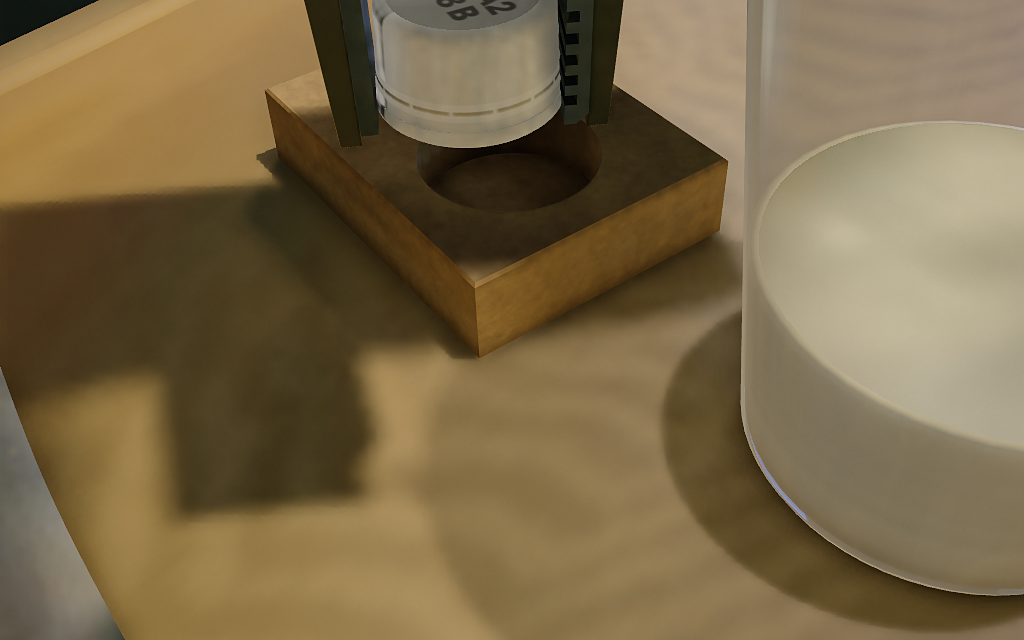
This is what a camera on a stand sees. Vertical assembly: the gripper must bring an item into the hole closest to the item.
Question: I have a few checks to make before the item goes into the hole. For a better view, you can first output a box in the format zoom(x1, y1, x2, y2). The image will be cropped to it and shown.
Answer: zoom(230, 0, 630, 400)
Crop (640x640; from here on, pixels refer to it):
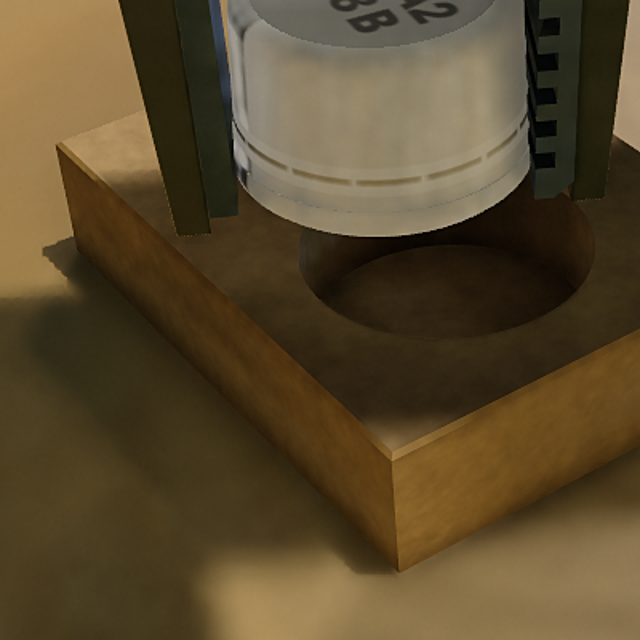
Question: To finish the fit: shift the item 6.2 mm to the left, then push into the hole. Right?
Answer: No. That move goes the wrong way. Move the item 6.2 mm to the right. Then guide it straight in.
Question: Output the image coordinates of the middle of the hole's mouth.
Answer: x=446, y=245
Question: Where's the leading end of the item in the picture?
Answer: x=384, y=154
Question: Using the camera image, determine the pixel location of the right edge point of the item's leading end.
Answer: x=535, y=147
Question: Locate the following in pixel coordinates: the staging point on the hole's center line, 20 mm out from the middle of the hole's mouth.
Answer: x=440, y=85
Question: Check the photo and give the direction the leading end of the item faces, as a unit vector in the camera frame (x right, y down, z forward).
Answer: [0.02, 0.72, 0.69]
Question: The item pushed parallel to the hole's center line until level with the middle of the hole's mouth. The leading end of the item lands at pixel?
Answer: x=390, y=246
